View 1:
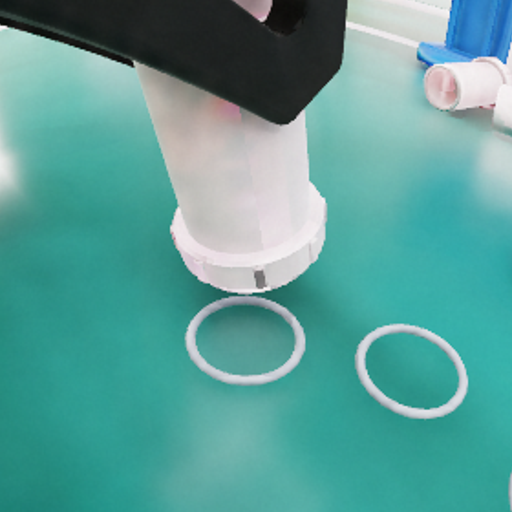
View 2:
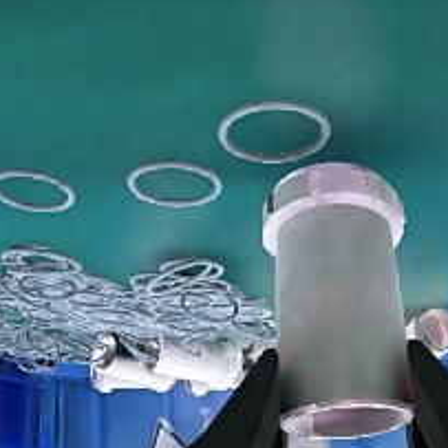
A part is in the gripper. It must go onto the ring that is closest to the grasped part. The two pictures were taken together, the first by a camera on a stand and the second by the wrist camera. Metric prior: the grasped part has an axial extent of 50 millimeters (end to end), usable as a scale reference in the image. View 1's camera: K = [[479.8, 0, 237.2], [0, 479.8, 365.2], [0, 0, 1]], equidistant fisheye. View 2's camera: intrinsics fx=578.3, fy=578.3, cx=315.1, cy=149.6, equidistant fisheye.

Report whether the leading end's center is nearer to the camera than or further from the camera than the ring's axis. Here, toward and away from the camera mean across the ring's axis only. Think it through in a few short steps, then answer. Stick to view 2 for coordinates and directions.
View 2: leading end at [330, 199], ring at [274, 136]
View 1: leading end at [253, 246], ring at [245, 334]
Let g be the gap along the axis, d the offset away from view 2's camera, and s the offset to the right in view 2
s ≈ 11.4 mm
In view 2 it looks 14.3 mm out along the axis: 0.86 g + 0.51 d - 0.03 s = 14.3
In view 1 it looks 0.8 mm across the axis (right is positive): 0.76 d - 0.65 s = 0.8
Solving: g = 10.6 mm, d = 10.8 mm
Final answer: Further
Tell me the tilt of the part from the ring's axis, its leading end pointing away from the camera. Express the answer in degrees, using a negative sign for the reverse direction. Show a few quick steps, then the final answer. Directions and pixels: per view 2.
If it were straight, the part would be seen about 66° from end-on
It's seen about 53° from end-on
Its back end leans 66 - 53 = 13° nearer to the camera, so its leading end points further from the camera
Final answer: 13
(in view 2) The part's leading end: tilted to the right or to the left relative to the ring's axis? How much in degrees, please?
Right, 1 degree
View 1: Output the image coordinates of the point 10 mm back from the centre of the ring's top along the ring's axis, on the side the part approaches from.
[247, 297]
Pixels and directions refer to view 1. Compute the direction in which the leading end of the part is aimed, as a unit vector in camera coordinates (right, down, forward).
[0.15, 0.51, 0.85]
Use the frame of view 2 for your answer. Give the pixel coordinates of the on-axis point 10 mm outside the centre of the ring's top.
[275, 178]
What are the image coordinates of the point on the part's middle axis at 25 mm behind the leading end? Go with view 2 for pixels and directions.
[338, 299]
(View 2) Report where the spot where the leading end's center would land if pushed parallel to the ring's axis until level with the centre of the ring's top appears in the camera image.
[327, 157]
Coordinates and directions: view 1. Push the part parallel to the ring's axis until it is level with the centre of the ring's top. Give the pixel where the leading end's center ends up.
[251, 284]
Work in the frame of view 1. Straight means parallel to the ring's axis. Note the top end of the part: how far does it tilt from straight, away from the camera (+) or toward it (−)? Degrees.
-9°
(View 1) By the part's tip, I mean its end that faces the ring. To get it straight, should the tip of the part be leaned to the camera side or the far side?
Lean it 9° to the camera side.
